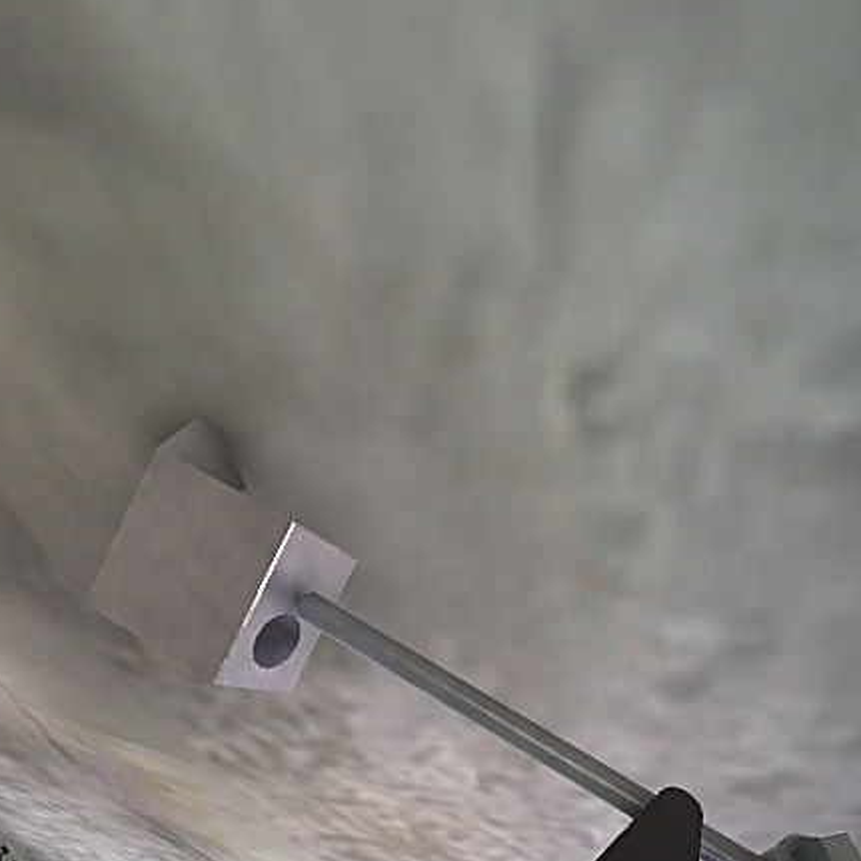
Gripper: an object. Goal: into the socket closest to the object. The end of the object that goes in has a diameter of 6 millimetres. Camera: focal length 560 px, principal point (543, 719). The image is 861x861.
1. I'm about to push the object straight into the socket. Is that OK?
Not yet. Swing the object's back end 4° toward the camera, pivoting on its leading end. Shift the object 9.2 mm down in the image. Then push it straight in.
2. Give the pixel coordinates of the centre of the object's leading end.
(303, 602)
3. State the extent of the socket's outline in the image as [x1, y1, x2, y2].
[252, 613, 300, 668]
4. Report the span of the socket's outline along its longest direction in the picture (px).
62 px
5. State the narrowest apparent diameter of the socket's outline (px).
39 px
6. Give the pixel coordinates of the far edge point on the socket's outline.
(294, 650)
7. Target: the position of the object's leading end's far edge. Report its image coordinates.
(310, 607)
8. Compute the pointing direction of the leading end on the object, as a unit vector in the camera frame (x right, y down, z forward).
[-0.85, -0.50, 0.12]
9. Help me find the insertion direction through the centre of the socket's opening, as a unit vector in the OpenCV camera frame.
[-0.86, -0.48, 0.19]
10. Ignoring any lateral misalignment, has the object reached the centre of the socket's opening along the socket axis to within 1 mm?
Yes
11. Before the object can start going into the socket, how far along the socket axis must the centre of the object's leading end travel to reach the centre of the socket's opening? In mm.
0.4 mm
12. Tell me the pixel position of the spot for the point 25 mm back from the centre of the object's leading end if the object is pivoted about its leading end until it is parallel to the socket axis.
(405, 661)
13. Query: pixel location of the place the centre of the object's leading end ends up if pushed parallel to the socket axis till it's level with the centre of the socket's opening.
(301, 601)
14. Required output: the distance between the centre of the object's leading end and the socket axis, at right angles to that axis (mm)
9.2 mm
